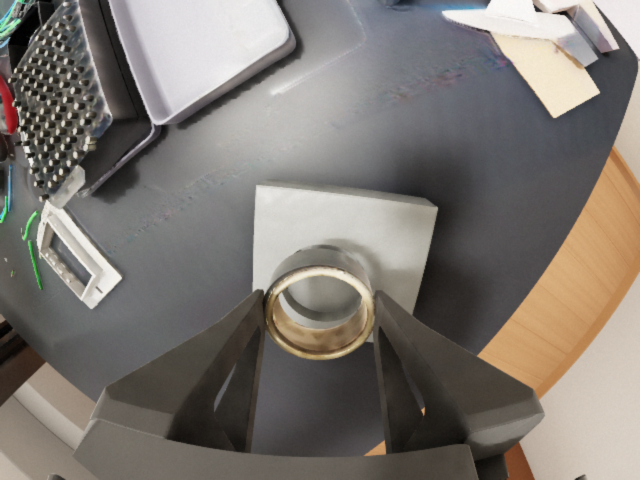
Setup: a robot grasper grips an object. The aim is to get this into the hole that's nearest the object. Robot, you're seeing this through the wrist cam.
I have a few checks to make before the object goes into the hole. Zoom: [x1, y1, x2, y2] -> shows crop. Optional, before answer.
[220, 200, 440, 420]
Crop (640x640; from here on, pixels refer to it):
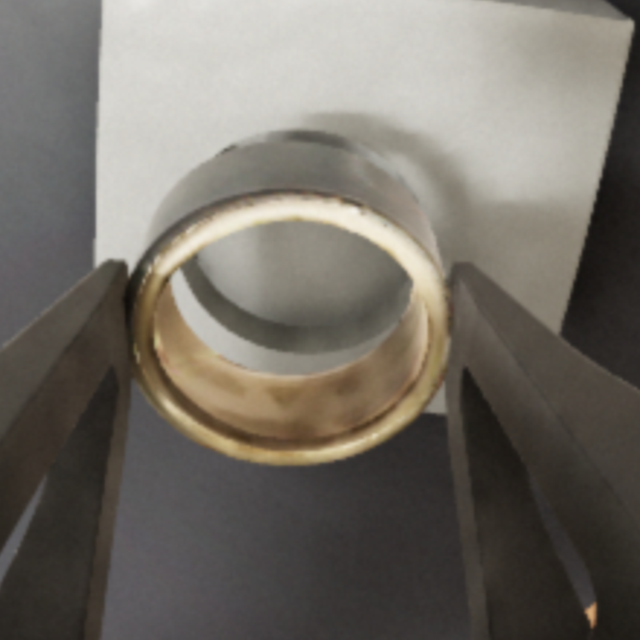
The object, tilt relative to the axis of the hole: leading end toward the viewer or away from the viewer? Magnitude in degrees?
0 deg
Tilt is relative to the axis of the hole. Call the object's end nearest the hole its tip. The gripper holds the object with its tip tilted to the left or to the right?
The tip is tilted to the left.
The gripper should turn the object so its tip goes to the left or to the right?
So the tip goes to the right.
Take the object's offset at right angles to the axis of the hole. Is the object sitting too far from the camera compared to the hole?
No
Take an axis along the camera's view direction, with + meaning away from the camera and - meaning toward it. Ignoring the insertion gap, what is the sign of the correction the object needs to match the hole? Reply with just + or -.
+
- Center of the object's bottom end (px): (290, 279)
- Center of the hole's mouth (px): (301, 248)
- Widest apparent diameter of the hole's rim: 255 px
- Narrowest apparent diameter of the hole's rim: 222 px
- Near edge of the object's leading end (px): (311, 139)
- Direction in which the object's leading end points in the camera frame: [0.00, -0.33, 0.94]
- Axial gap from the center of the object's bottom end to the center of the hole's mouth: 0.0287 m
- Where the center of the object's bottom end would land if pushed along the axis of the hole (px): (303, 201)
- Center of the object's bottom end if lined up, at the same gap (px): (288, 333)
